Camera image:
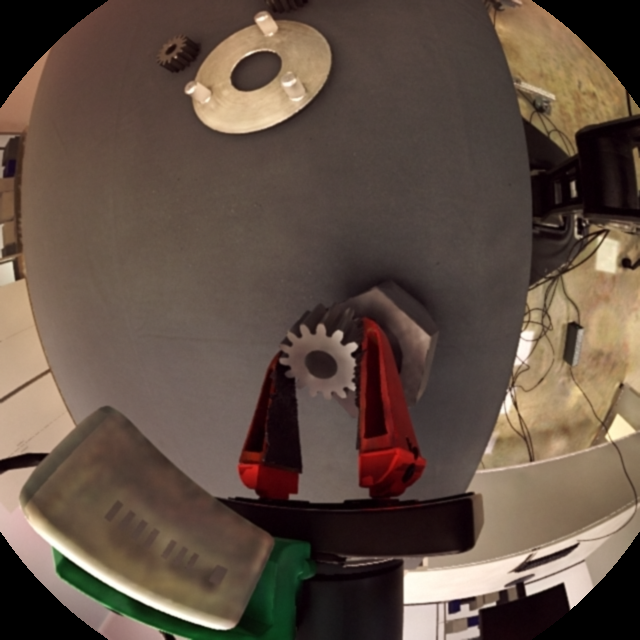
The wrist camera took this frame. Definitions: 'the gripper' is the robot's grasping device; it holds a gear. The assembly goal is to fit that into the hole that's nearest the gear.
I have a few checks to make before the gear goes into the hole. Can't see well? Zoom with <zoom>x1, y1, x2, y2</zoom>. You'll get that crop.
<zoom>250, 240, 460, 450</zoom>
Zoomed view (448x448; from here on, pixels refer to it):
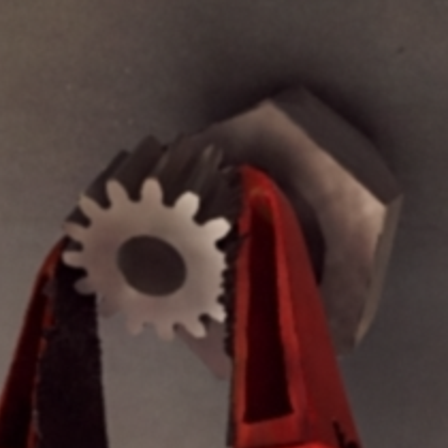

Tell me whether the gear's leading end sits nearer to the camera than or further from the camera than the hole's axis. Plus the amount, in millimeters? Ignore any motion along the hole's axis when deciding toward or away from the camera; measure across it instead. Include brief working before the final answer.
Leading end at [180, 211], hole at [244, 249]
Gap along the axis ≈ 11.8 mm
Pushed straight in, it lands at [201, 206]
Its miss has a component of 26.8 px further from the camera
Scale that way ≈ 3.37 px/mm
Offset = 26.8 / 3.37 = 8.0 mm
=> 8.0 mm further

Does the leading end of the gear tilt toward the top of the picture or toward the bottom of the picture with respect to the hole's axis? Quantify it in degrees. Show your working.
Leading end at [180, 211]
20 mm back along its center line: [157, 253]
If it were straight, that would be at [136, 221]
The difference has a component of 37.3 px toward the bottom of the picture
At about 4.51 px/mm, that's 37.3 / 4.51 = 8.3 mm
Its rear end leans asin(8.3 / 20) = 25° that way, so its leading end points toward the top of the picture
=> 25 degrees up

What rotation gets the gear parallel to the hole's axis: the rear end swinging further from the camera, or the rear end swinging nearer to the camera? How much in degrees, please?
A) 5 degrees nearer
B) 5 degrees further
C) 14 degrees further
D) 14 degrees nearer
B

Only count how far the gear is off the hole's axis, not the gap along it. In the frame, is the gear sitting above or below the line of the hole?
Above

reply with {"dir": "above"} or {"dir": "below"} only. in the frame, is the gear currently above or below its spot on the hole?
{"dir": "above"}

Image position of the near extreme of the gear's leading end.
[255, 180]

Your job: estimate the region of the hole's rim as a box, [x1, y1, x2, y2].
[172, 167, 325, 329]

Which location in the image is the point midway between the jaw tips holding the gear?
[167, 217]

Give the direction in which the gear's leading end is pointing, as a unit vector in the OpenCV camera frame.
[0.30, -0.41, 0.86]

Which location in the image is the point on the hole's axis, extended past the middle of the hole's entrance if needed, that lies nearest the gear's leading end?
[225, 258]
